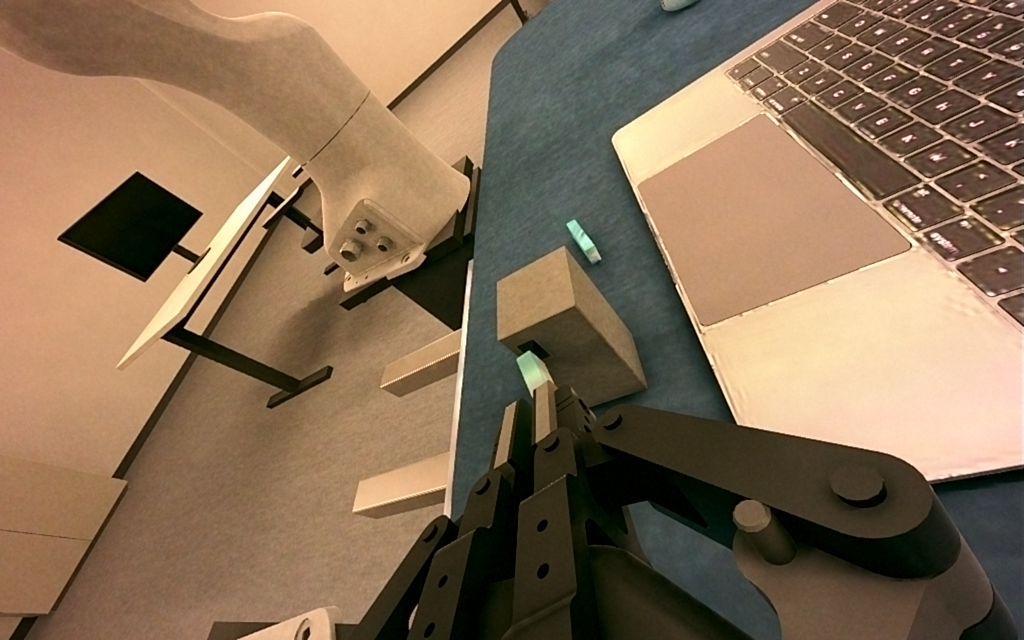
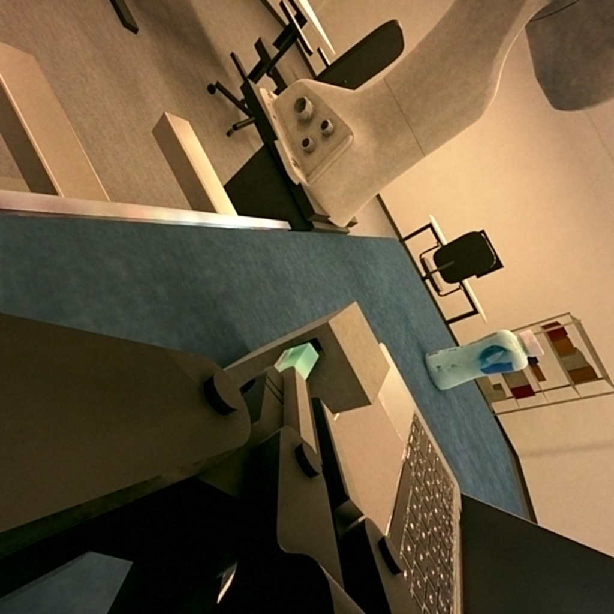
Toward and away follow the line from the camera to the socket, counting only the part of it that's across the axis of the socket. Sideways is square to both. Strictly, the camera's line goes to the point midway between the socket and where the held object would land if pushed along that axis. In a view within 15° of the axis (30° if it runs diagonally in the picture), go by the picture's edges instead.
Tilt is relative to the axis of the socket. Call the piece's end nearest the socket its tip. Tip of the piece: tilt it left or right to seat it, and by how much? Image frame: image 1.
Right by 16°
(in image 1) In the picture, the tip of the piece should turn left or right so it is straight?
right
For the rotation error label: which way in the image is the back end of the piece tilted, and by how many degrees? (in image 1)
Right, 16°
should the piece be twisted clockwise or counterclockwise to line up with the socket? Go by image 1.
counterclockwise
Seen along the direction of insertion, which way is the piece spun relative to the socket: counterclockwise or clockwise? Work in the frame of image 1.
It's spun clockwise.
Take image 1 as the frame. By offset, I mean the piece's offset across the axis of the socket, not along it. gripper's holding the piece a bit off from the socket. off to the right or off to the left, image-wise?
to the left
